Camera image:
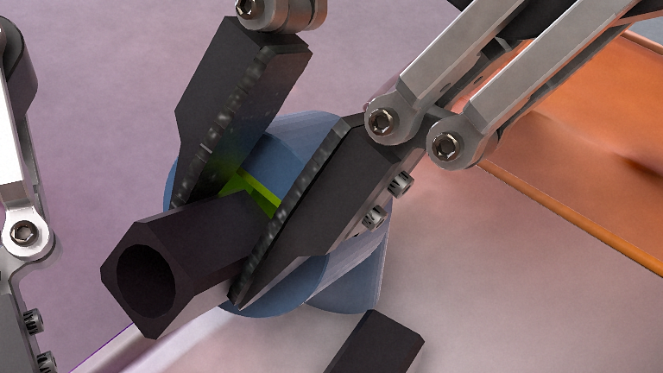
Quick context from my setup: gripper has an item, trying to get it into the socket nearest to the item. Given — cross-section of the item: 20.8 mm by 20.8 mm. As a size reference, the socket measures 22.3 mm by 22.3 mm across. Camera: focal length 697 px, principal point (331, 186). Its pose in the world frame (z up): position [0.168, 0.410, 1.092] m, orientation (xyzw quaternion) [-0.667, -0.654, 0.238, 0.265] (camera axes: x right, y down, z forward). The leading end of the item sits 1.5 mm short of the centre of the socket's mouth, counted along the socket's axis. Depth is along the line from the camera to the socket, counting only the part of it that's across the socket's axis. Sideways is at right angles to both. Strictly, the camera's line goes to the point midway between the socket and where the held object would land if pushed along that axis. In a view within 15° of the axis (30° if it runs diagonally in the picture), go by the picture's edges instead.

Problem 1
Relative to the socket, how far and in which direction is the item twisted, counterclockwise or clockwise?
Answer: It's twisted 10° clockwise.
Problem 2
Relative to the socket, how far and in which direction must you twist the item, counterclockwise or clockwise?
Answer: Twist it 10° counterclockwise.
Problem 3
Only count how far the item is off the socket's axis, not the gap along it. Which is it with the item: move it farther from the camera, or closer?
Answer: Move it farther from the camera, 1 mm.
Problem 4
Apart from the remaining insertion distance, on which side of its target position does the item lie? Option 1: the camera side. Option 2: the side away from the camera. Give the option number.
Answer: 1
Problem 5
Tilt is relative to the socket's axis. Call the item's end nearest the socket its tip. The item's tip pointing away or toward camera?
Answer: toward
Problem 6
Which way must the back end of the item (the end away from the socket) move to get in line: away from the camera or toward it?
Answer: Toward it
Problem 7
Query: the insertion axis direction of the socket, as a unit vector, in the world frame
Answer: [-0.71, 0.47, -0.52]
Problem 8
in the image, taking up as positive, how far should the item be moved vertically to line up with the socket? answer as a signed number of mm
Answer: +4 mm
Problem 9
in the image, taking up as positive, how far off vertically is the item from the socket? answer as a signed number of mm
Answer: -4 mm
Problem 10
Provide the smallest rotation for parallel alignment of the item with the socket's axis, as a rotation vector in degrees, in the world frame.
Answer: [-1, 0, 1]
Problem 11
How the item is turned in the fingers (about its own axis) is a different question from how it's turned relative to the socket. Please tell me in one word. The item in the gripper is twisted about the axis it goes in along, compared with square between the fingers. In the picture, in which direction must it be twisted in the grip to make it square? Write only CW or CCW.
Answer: CCW
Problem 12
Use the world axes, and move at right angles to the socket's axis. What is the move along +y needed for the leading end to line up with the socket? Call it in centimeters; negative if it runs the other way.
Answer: -0.3
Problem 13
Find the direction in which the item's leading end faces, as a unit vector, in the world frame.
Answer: [-0.70, 0.50, -0.51]
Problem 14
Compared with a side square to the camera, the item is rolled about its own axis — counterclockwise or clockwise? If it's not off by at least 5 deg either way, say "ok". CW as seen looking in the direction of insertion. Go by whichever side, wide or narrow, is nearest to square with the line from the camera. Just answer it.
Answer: Counterclockwise
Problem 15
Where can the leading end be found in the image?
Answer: (247, 236)
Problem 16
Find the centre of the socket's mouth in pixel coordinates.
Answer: (240, 224)
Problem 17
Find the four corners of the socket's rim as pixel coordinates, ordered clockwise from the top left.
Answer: (228, 166), (291, 219), (252, 281), (194, 229)
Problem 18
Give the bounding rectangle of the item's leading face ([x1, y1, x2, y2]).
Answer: [205, 184, 292, 286]
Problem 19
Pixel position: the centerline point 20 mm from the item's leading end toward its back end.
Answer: (199, 257)
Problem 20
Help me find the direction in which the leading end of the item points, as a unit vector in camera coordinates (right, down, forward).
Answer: [0.46, -0.19, 0.87]
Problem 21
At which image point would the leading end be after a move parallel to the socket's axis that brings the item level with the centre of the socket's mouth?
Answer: (250, 235)
